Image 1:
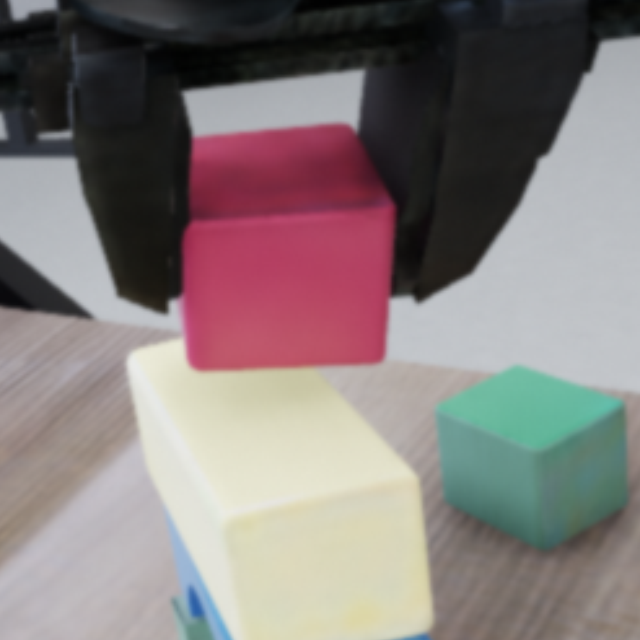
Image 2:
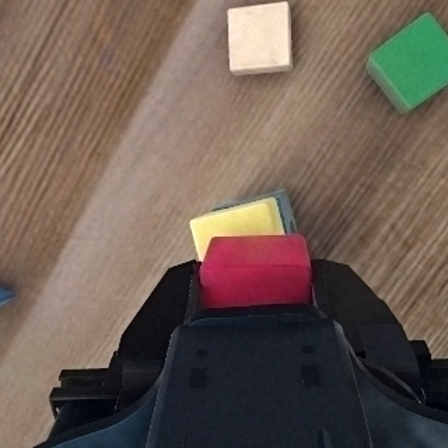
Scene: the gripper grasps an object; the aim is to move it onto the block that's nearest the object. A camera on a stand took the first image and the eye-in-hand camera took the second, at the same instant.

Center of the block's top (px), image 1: [248, 400]
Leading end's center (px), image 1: [270, 318]
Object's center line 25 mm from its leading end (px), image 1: [273, 192]
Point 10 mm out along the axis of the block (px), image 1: [240, 348]
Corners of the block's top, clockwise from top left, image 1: [125, 349], [269, 314], [417, 470], [221, 515]
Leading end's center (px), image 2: [259, 277]
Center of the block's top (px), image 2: [247, 292]
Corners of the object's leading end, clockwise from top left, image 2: [210, 235], [306, 232], [308, 318], [216, 318]
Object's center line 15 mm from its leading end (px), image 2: [259, 296]
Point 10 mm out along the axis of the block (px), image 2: [243, 299]
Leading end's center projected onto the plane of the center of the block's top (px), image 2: [263, 270]
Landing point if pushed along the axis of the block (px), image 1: [278, 373]
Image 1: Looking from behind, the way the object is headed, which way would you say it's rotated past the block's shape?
Clockwise.
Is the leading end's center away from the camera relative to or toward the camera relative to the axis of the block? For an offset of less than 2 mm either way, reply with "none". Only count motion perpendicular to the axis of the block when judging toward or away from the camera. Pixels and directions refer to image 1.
Away
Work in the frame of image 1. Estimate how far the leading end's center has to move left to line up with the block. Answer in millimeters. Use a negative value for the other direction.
5.5
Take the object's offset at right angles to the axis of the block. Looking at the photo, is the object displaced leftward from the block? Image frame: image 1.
No
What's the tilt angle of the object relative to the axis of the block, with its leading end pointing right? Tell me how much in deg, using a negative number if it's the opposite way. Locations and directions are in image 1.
-7
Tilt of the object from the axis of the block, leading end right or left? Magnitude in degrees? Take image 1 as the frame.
Left, 7 deg
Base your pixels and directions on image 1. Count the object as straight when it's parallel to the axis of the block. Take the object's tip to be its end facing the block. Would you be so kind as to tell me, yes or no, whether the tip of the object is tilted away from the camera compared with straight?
Yes
